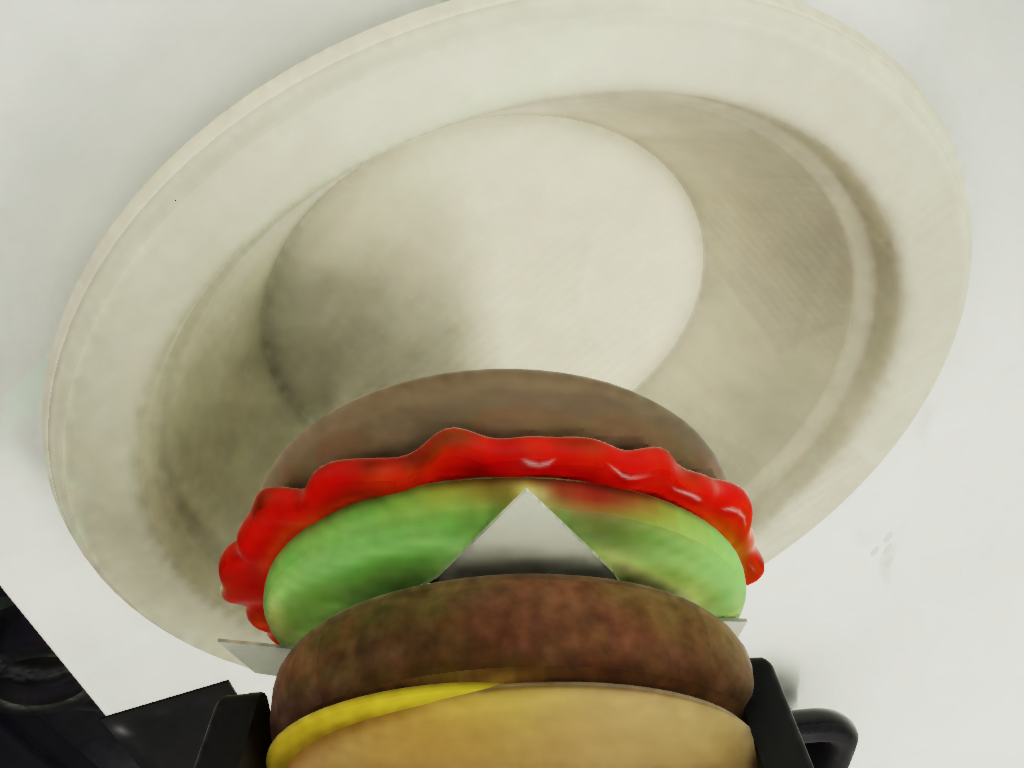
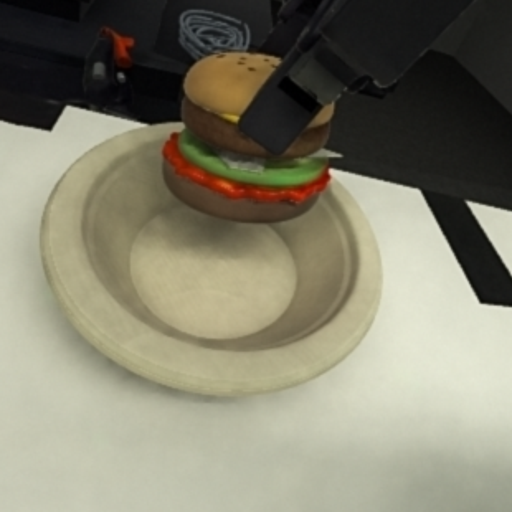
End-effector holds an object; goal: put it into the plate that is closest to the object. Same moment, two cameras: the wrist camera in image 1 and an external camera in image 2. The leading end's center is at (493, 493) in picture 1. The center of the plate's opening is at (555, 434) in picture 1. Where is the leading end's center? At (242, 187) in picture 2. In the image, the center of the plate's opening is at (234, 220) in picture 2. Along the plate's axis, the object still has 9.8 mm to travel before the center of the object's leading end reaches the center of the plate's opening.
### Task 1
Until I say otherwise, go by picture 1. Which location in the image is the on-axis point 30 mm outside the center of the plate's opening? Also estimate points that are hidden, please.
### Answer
(611, 576)
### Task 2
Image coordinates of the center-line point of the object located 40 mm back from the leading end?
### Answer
(501, 739)
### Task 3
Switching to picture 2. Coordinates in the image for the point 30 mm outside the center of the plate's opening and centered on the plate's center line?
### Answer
(250, 172)
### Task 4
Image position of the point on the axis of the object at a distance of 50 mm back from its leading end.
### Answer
(257, 87)
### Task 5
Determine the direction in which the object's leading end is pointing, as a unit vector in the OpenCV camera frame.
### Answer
[-0.19, 0.89, 0.41]
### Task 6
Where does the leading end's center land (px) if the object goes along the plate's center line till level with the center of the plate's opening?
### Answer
(237, 202)
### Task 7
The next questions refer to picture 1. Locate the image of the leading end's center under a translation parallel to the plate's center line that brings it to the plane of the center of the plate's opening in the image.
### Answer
(479, 450)
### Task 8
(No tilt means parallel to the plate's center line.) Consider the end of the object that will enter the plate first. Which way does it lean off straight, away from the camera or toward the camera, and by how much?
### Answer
Toward the camera, 4°
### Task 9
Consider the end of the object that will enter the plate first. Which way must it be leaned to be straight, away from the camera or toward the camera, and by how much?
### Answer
Away from the camera, 4°
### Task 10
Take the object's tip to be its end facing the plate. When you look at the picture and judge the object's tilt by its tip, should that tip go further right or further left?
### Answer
The tip should go further left.
